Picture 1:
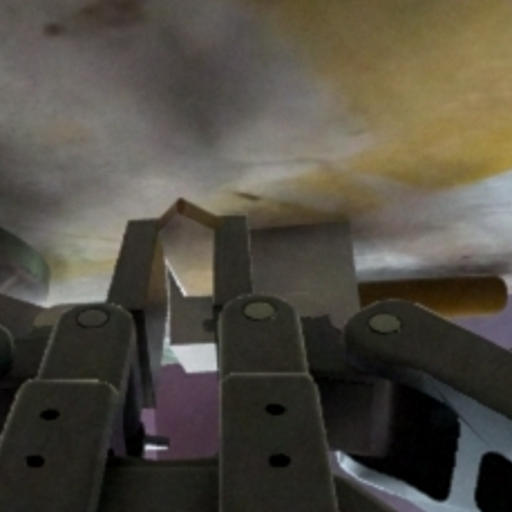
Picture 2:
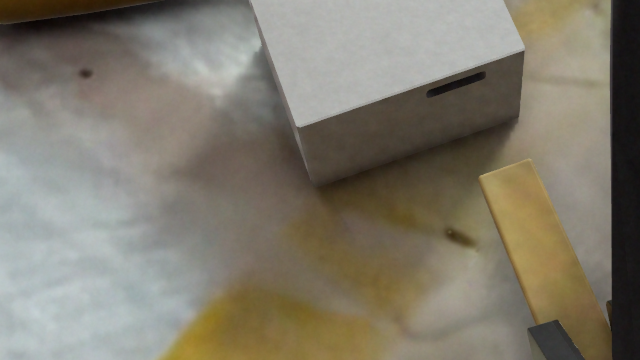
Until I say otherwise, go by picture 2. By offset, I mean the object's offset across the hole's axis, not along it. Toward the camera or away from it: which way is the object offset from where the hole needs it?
Away
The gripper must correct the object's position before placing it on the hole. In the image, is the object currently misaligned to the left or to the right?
To the right
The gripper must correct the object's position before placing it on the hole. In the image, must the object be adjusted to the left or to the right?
To the left
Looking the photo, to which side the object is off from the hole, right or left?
Right
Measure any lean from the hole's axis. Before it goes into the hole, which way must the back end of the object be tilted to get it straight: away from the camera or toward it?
The back end must be tilted 4° away from the camera.
